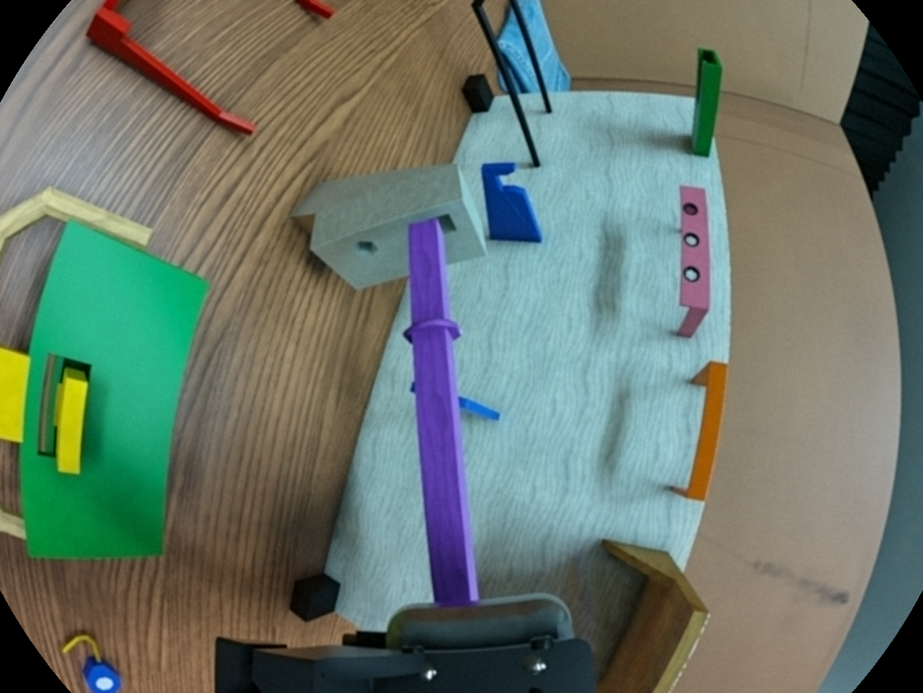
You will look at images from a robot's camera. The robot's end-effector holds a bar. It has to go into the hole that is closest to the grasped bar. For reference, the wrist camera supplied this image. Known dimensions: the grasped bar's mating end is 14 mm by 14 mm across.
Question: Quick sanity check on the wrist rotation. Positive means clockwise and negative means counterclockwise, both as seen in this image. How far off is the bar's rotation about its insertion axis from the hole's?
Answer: 6°
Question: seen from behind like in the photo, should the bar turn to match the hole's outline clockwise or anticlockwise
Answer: anticlockwise
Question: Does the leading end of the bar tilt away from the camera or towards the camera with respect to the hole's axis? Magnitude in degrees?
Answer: Towards, 1°
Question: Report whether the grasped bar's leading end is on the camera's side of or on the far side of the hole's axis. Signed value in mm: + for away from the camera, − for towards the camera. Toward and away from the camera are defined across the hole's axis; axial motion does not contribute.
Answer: -10.5
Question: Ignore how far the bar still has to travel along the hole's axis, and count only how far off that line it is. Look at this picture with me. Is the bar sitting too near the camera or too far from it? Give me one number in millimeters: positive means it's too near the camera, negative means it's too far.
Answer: +10.5 mm
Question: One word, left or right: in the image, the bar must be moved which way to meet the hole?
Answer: right
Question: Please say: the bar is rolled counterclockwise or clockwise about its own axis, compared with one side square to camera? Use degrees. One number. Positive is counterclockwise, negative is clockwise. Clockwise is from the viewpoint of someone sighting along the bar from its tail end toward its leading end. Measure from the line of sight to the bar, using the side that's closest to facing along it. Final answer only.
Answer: 13
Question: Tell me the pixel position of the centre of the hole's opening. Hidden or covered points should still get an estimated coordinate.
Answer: (439, 226)
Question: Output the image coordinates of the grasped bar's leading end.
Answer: (426, 229)
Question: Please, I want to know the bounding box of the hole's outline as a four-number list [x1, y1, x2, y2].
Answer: [420, 213, 457, 237]
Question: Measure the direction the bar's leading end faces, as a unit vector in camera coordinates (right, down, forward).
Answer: [-0.09, -0.94, 0.34]
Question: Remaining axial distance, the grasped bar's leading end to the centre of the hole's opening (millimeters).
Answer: 10.5 mm
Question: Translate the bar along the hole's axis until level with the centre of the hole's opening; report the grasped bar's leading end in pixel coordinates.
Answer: (425, 213)
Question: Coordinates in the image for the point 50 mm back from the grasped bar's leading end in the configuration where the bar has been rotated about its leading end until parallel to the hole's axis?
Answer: (432, 321)
